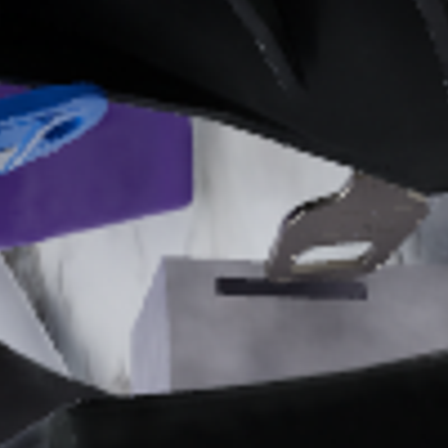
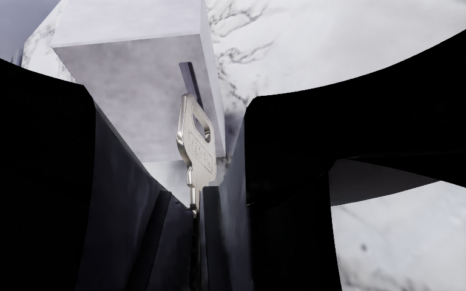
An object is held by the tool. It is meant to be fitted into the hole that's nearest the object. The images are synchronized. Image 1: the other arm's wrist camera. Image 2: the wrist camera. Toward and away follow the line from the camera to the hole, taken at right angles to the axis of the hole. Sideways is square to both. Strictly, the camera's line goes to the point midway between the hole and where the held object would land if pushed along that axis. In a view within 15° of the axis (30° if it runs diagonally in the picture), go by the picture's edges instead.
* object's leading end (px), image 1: (317, 275)
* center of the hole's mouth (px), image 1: (292, 288)
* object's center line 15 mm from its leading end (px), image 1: (355, 219)
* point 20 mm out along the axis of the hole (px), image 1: (330, 212)
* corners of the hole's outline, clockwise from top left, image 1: (215, 276), (365, 282), (367, 300), (216, 294)
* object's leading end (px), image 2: (199, 109)
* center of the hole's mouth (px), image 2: (194, 95)
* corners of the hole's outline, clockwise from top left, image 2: (178, 62), (191, 61), (206, 120), (196, 121)
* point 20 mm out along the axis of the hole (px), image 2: (191, 151)
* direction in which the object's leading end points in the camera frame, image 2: [-0.04, -0.89, 0.45]
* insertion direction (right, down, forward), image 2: [-0.04, -0.84, 0.54]
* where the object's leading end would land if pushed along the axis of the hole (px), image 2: (199, 103)
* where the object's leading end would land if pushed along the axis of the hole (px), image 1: (313, 284)
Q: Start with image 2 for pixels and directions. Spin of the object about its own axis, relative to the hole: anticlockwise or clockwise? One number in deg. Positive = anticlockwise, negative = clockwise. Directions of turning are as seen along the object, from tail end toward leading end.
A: +11
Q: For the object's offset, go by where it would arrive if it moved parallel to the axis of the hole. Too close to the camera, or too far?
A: Too far.
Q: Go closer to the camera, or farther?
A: Closer.
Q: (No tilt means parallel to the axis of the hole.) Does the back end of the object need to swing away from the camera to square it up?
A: No
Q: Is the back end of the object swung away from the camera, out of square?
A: Yes
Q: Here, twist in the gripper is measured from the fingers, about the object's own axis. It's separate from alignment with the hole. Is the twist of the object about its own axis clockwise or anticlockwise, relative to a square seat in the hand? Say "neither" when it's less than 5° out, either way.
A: anticlockwise
